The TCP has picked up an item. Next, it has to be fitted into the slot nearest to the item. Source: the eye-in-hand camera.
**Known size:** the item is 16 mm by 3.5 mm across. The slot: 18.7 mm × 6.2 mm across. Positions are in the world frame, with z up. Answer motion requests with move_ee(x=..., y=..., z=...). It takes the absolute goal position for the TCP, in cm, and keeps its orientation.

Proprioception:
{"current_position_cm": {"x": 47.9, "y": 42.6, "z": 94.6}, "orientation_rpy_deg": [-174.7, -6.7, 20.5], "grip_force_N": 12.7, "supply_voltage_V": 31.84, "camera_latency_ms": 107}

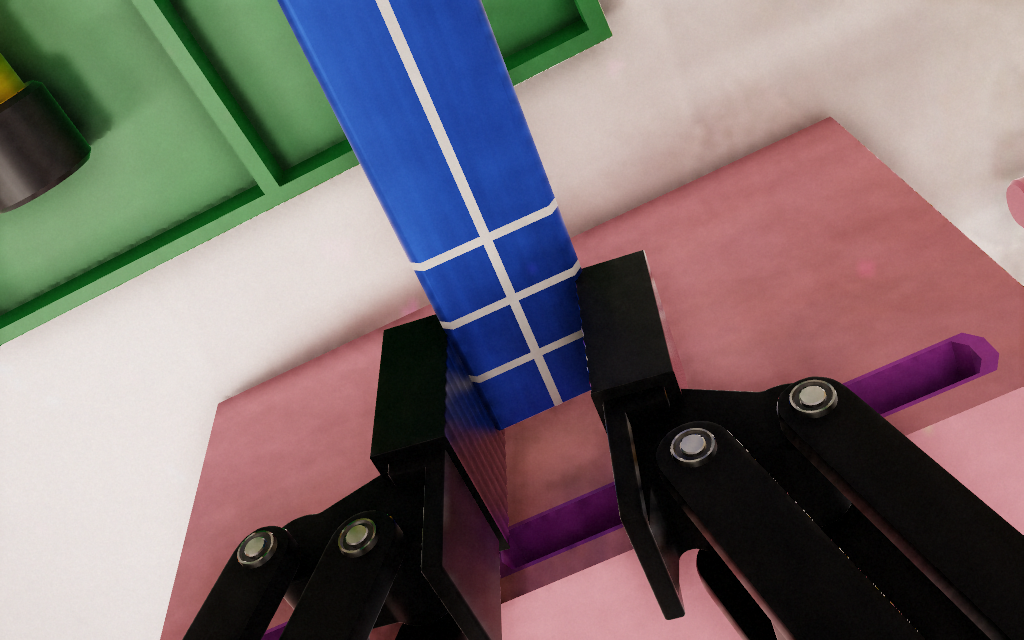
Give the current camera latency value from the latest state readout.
107 ms
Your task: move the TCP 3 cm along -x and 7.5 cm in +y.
move_ee(x=44.9, y=50.1, z=94.6)
